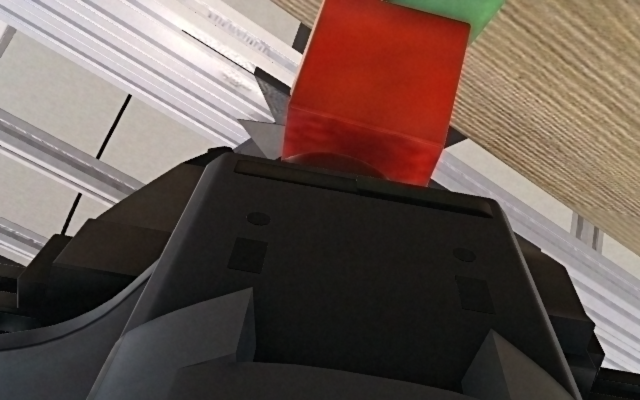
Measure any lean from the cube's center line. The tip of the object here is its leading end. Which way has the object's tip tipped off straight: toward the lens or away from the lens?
Away from the lens, by 18°.
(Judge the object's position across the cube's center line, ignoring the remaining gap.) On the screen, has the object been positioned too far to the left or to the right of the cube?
It has been positioned too far to the left.
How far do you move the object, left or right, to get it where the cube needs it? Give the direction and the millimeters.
3 mm right
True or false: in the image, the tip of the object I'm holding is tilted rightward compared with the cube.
False
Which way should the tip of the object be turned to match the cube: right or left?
Right
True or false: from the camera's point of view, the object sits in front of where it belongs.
False
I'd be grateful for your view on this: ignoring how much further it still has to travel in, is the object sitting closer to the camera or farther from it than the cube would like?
farther
